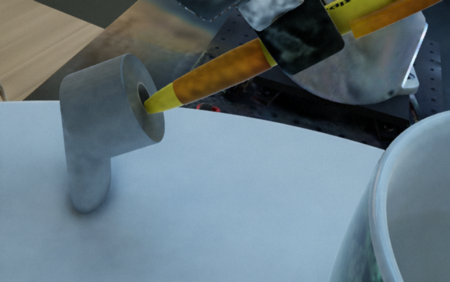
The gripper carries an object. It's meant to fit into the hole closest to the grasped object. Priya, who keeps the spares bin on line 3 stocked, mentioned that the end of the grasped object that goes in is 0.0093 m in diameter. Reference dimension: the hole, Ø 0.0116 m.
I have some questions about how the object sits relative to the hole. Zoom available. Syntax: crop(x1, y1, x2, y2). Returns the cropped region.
crop(110, 60, 240, 190)
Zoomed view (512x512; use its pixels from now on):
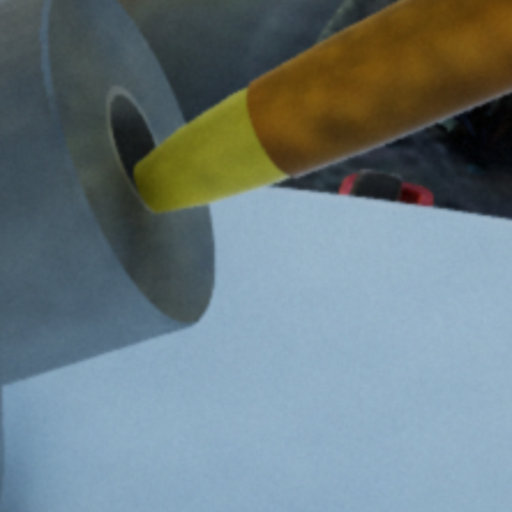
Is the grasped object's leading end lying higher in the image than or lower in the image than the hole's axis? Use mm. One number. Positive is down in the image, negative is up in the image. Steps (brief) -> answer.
Leading end at (144, 190), hole at (137, 149)
Gap along the axis ≈ 1.4 mm
Pushed straight in, it lands at (132, 194)
Its miss has a component of 40.4 px down in the image
Scale that way ≈ 10.2 px/mm
Offset = 40.4 / 10.2 = 4.0 mm
Answer: 4.0
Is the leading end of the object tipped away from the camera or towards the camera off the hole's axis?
Away
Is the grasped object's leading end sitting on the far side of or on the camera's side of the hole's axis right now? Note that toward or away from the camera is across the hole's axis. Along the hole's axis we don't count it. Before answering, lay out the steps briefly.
Leading end at (144, 190), hole at (137, 149)
Gap along the axis ≈ 1.4 mm
Pushed straight in, it lands at (132, 194)
Its miss has a component of 20.1 px towards the camera
Scale that way ≈ 3.36 px/mm
Offset = 20.1 / 3.36 = 6.0 mm
Answer: Camera's side
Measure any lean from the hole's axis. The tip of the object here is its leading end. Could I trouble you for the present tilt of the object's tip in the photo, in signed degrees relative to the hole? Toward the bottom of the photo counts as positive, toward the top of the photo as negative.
+6°
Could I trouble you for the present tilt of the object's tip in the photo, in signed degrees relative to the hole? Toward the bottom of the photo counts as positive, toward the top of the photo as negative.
+6°
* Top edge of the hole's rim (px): (117, 94)
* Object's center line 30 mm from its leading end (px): (413, 64)
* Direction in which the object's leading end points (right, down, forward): [-0.88, 0.37, 0.30]
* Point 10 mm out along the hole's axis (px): (228, 118)
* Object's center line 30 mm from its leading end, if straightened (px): (431, 93)
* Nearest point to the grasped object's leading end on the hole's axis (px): (150, 145)
